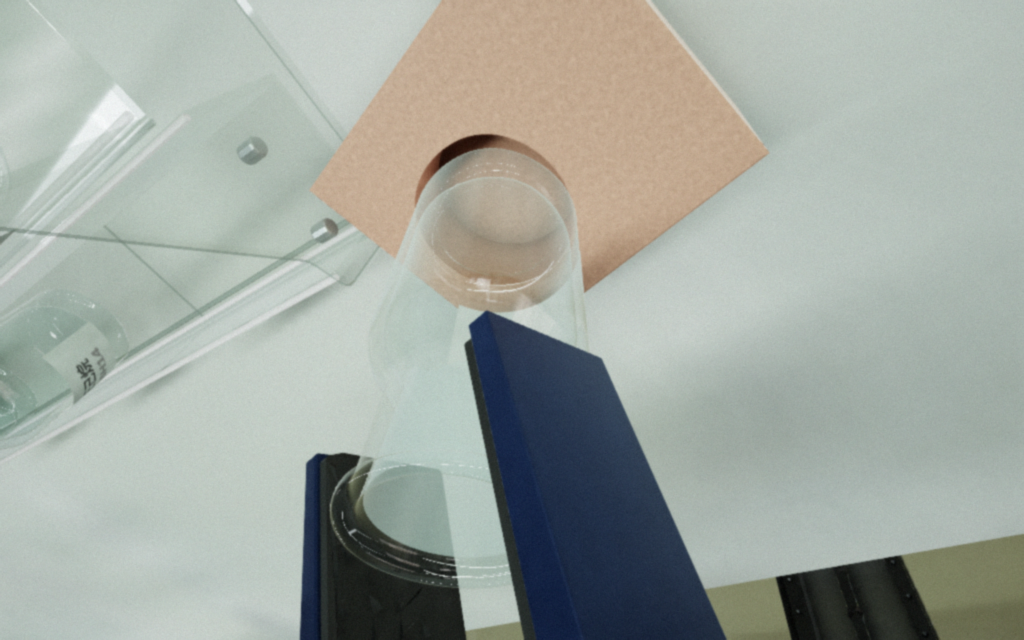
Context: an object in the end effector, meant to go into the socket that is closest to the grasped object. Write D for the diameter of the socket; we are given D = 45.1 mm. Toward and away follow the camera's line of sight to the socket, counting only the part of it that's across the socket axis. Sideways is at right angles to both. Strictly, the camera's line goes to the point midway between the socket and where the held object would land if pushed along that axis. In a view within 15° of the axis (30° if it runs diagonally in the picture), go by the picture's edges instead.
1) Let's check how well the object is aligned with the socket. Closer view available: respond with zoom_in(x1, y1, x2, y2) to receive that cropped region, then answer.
zoom_in(200, 10, 830, 640)
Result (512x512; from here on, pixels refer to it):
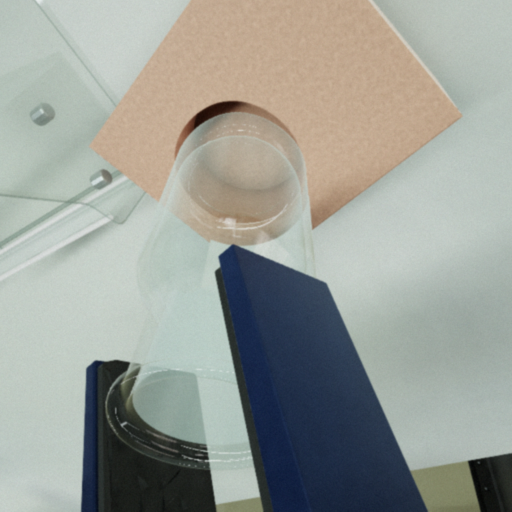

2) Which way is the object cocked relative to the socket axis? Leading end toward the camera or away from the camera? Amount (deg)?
Toward, 0.8°

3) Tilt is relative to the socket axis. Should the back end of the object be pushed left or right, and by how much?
Left, 6.1°
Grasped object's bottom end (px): (241, 174)
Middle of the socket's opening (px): (238, 167)
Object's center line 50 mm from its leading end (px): (226, 275)
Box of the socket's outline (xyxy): [174, 101, 302, 223]
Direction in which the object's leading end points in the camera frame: [0.05, -0.64, 0.77]
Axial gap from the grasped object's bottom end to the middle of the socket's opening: 4.4 mm
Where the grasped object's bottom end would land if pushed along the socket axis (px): (243, 168)
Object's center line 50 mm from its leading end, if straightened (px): (206, 266)
